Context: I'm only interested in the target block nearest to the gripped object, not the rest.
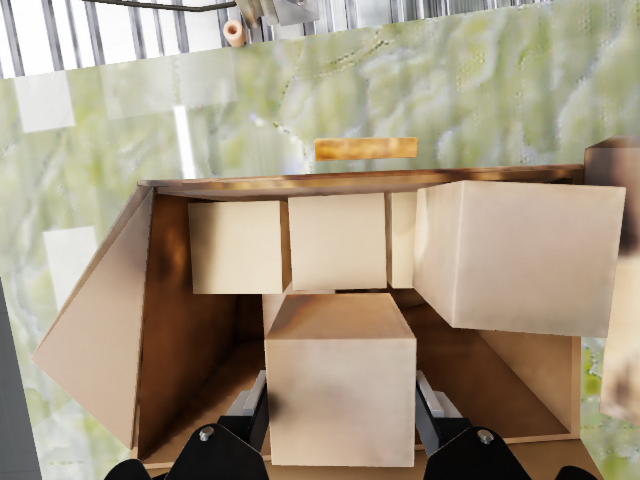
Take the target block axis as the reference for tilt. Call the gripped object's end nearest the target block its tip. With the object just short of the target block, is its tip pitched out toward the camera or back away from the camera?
Out toward the camera

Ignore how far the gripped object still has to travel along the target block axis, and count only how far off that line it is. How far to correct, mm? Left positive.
29.6 mm

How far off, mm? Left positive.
-29.6 mm

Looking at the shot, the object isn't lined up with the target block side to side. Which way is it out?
Right

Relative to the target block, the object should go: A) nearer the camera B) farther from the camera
B

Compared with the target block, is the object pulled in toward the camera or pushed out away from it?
Pulled in

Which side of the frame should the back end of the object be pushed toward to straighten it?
Left
